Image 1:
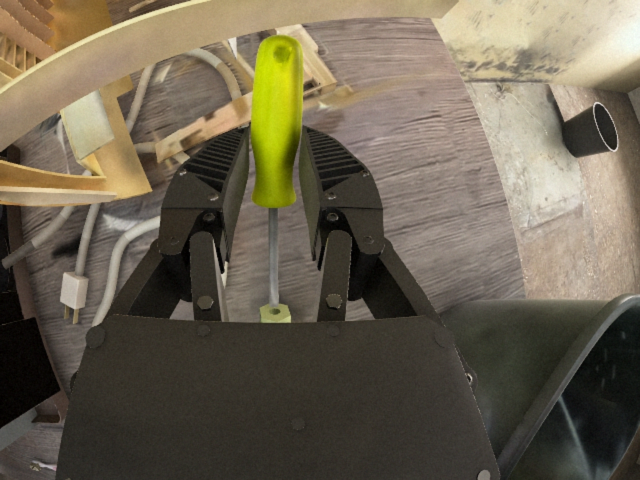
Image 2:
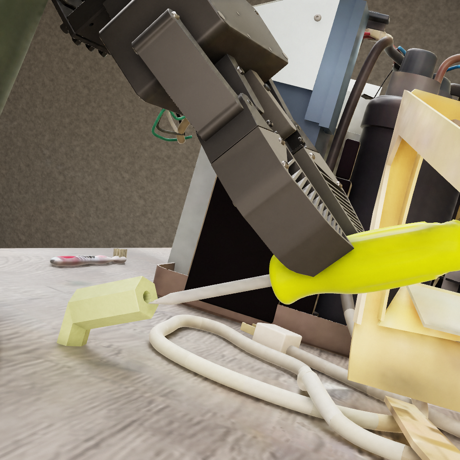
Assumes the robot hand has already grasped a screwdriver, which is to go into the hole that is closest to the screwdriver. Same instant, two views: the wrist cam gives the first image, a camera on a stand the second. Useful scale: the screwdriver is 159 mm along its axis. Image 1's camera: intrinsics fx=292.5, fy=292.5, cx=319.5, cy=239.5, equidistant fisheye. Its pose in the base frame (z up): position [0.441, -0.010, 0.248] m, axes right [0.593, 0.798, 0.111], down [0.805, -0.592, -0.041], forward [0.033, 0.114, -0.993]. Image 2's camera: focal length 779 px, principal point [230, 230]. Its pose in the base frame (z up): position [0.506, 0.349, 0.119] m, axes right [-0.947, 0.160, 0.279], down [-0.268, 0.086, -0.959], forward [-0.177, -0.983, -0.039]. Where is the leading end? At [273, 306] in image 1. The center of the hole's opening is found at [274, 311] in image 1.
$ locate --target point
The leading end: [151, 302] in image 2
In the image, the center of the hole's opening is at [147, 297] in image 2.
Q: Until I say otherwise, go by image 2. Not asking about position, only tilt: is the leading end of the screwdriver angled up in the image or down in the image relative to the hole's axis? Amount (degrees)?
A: 0°
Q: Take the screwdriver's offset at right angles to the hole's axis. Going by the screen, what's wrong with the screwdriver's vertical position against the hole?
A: It's low
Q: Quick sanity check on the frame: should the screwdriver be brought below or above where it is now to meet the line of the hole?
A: Above
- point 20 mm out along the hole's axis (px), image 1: [274, 285]
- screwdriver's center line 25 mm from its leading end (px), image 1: [273, 274]
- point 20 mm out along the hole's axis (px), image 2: [181, 290]
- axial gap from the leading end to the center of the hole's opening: 0.1 cm
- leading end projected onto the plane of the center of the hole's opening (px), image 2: [148, 303]
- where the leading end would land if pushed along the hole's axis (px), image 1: [274, 308]
